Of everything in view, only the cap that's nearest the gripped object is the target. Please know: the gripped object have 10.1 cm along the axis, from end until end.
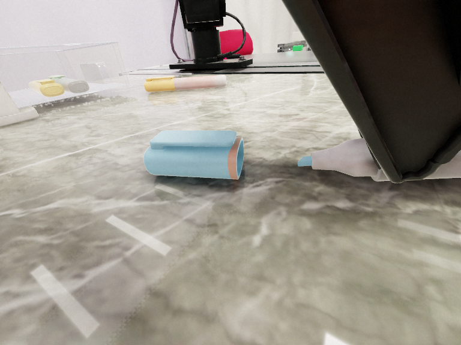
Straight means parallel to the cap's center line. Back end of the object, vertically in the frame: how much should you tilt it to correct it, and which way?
6.5°, down

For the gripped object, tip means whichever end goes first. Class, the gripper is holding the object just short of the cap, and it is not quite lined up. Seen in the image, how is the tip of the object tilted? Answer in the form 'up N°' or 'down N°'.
down 6.5°

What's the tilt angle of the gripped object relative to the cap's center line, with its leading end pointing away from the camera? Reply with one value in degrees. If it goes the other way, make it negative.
7.1

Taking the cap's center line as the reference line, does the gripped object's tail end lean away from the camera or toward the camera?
toward

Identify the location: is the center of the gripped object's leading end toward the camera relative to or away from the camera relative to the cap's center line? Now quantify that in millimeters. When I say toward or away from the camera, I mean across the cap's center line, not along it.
Hard to tell from this view: probably between 6.0 mm toward and 8.0 mm away. I'd look again from closer, or from another side.

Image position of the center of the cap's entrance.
(240, 157)

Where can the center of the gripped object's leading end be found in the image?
(297, 162)

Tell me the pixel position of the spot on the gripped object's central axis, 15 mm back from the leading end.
(334, 159)

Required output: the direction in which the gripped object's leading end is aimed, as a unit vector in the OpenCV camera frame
[-0.95, 0.06, 0.32]

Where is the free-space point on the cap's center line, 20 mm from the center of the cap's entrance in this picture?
(284, 158)

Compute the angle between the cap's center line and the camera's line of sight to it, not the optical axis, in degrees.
81.5°

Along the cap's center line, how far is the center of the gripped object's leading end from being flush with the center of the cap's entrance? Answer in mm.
25.7 mm

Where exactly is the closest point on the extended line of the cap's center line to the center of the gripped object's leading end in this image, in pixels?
(298, 159)

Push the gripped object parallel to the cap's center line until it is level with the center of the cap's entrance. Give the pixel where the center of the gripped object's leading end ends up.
(240, 160)

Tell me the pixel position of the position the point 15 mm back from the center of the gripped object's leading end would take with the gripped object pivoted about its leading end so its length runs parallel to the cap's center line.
(333, 163)
